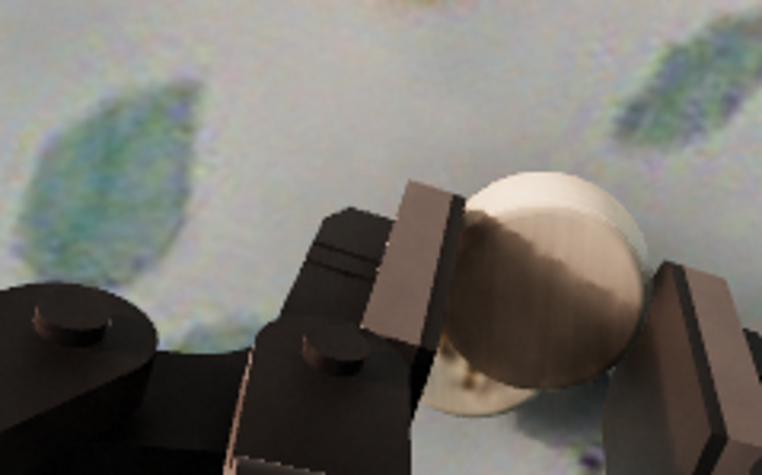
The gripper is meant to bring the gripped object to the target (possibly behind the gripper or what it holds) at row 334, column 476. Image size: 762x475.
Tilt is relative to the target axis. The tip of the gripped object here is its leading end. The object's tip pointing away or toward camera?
toward

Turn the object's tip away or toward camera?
away

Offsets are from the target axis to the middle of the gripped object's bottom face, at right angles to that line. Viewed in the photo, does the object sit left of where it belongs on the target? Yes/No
No

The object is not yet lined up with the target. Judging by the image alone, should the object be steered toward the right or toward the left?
Toward the left

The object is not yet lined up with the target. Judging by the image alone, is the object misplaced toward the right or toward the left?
Toward the right

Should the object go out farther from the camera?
Yes

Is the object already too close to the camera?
Yes
